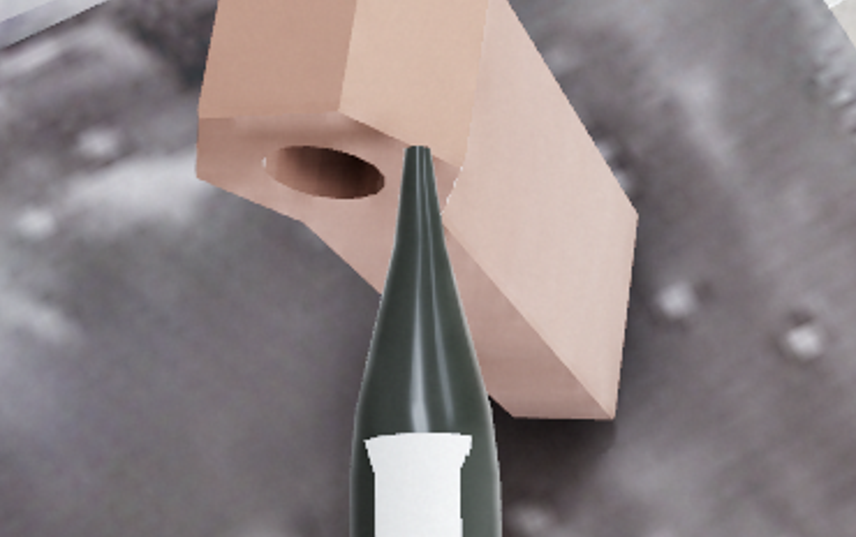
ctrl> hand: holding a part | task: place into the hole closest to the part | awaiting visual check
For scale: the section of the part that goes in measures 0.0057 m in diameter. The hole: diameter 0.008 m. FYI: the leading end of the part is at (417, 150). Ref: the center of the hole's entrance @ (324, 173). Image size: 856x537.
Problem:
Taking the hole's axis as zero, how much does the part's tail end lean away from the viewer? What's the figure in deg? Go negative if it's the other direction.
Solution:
5

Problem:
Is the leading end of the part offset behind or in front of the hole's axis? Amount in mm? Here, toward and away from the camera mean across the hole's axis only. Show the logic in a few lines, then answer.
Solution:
Leading end at (417, 150), hole at (324, 173)
Gap along the axis ≈ 1.4 mm
Pushed straight in, it lands at (420, 129)
Its miss has a component of 59.8 px toward the viewer
Scale that way ≈ 6.57 px/mm
Offset = 59.8 / 6.57 = 9.1 mm
=> in front, 9.1 mm

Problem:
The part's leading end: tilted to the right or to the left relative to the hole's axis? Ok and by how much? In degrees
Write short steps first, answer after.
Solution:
Leading end at (417, 150)
20 mm back along its center line: (424, 480)
If it were straight, that would be at (368, 471)
The difference has a component of 58.1 px to the right
At about 17.45 px/mm, that's 58.1 / 17.45 = 3.3 mm
Its tail end leans asin(3.3 / 20) = 9° that way, so its leading end points to the left
=> left, 9°

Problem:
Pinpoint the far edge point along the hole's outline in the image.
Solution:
(321, 197)

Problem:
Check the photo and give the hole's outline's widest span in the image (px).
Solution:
125 px

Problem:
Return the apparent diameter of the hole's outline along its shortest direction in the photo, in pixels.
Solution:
49 px
